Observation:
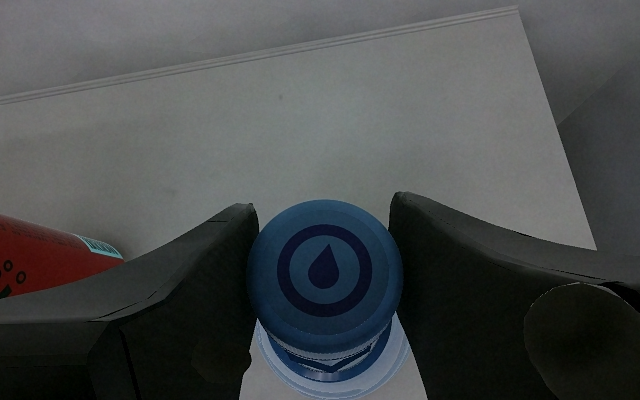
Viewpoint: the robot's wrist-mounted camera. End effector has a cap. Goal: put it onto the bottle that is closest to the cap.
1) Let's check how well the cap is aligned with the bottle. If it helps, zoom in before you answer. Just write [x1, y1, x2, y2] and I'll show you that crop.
[210, 80, 530, 400]
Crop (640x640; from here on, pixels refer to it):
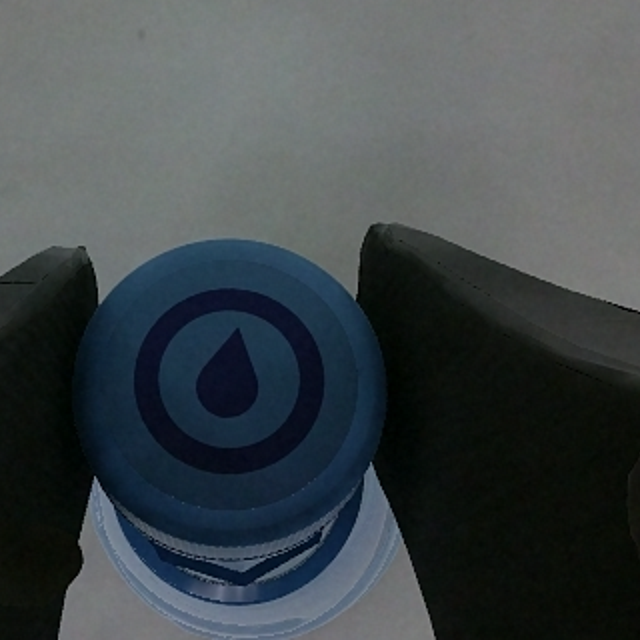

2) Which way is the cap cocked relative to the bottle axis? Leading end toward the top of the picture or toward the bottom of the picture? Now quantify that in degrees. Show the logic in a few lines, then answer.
Leading end at [229, 410]
10 mm back along its center line: [229, 386]
If it were straight, that would be at [222, 404]
The difference has a component of 18.6 px toward the top of the picture
At about 10.29 px/mm, that's 18.6 / 10.29 = 1.8 mm
Its rear end leans asin(1.8 / 10) = 10° that way, so its leading end points toward the bottom of the picture
Answer: Down, 10°

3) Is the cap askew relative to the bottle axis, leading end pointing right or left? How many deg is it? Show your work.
Leading end at [229, 410]
10 mm back along its center line: [229, 386]
If it were straight, that would be at [222, 404]
The difference has a component of 6.4 px right
At about 10.13 px/mm, that's 6.4 / 10.13 = 0.6 mm
Its rear end leans asin(0.6 / 10) = 3° that way, so its leading end points left
Answer: Left, 3°

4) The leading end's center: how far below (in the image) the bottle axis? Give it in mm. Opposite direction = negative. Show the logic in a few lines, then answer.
Leading end at [229, 410], bottle at [230, 468]
Gap along the axis ≈ 6.5 mm
Pushed straight on, it lands at [232, 414]
Its miss has a component of 54.3 px toward the top of the picture
Scale that way ≈ 8.84 px/mm
Offset = 54.3 / 8.84 = 6.1 mm
Answer: -6.1

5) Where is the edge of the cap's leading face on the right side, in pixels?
[372, 412]

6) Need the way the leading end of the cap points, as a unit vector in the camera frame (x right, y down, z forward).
[0.01, 0.43, 0.90]

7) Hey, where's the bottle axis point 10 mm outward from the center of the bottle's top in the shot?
[224, 469]
